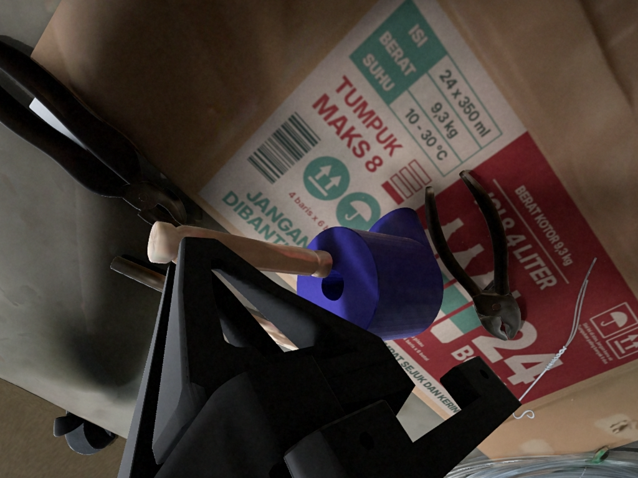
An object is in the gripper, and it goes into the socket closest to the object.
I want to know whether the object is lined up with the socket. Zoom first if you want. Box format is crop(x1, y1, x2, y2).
crop(230, 220, 370, 360)
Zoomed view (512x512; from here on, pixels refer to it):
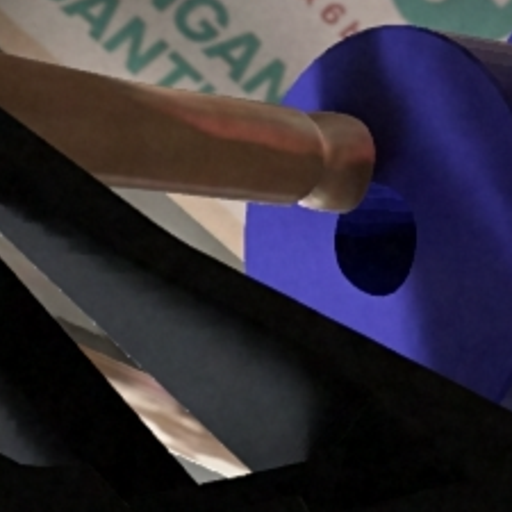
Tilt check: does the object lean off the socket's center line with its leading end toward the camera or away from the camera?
toward
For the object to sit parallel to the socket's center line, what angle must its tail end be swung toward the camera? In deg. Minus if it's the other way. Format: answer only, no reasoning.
4
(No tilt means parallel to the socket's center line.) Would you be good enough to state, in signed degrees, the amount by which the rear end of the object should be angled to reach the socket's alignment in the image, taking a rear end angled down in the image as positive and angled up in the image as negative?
+3°
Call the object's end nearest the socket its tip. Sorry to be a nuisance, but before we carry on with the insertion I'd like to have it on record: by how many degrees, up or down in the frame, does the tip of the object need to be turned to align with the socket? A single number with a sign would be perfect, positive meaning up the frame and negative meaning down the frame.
+3°
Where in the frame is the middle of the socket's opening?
(374, 239)
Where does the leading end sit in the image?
(343, 163)
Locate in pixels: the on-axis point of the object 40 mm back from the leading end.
(86, 128)
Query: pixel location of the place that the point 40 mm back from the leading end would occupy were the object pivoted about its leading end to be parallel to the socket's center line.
(96, 145)
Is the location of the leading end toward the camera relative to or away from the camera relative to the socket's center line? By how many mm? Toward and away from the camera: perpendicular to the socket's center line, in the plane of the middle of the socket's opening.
away, 4.6 mm
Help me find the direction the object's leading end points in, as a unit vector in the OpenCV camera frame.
[0.79, 0.15, 0.59]
